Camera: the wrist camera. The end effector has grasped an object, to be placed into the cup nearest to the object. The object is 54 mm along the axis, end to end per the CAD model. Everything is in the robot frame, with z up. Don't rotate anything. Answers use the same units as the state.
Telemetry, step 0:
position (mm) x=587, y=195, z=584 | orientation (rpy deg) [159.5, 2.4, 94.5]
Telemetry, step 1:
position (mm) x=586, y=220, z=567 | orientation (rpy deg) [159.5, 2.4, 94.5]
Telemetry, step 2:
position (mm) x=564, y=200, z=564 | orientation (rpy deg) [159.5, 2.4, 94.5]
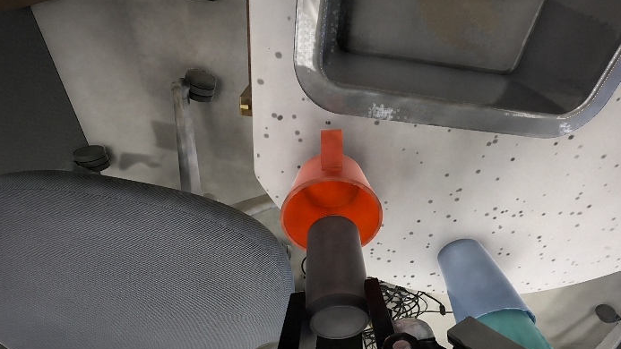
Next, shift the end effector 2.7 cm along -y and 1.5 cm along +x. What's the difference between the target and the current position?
x=15, y=-27, z=0

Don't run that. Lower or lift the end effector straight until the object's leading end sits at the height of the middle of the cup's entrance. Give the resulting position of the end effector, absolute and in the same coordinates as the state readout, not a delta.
x=564, y=200, z=556
